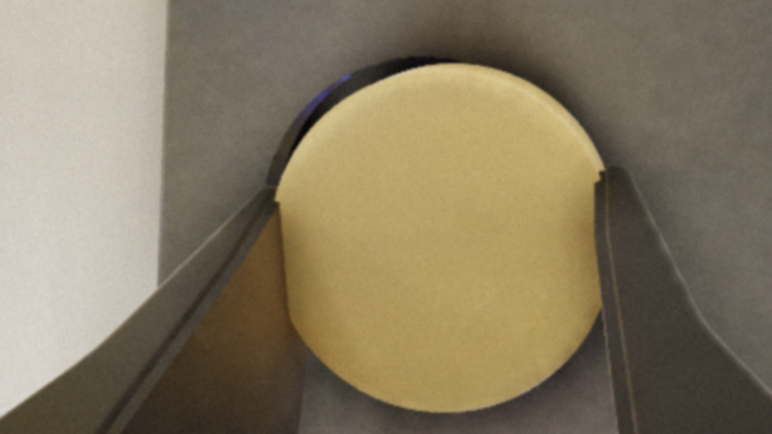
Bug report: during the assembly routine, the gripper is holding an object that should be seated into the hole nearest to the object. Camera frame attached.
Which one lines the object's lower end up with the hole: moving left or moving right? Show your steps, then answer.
Leading end at [454, 222], hole at [423, 221]
Gap along the axis ≈ 0.8 mm
Pushed straight in, it lands at [455, 221]
Its miss has a component of 32.3 px right
Scale that way ≈ 9.84 px/mm
Offset = 32.3 / 9.84 = 3.3 mm
Final answer: Left
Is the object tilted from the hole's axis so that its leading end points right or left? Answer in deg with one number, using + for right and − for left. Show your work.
Leading end at [454, 222]
10 mm back along its center line: [443, 238]
If it were straight, that would be at [442, 238]
The difference has a component of 0.5 px right
At about 10.59 px/mm, that's 0.5 / 10.59 = 0.0 mm
Its rear end leans asin(0.0 / 10) = 0° that way
Final answer: 0
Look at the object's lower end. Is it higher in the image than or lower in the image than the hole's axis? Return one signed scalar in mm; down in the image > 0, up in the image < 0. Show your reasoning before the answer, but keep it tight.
Leading end at [454, 222], hole at [423, 221]
Gap along the axis ≈ 0.8 mm
Pushed straight in, it lands at [455, 221]
Its miss has a component of 0.8 px up in the image
Scale that way ≈ 9.81 px/mm
Offset = 0.8 / 9.81 = 0.1 mm
Final answer: -0.1
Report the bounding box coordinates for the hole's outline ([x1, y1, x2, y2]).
[262, 56, 588, 382]
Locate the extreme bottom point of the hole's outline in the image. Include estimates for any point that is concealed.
[423, 382]
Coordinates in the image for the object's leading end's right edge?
[614, 224]
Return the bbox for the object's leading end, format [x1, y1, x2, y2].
[298, 63, 614, 377]
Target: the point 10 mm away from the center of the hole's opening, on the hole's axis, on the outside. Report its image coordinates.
[409, 237]
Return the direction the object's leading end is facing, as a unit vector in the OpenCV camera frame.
[0.11, -0.09, 0.99]
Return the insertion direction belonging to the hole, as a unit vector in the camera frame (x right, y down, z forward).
[0.11, -0.10, 0.99]
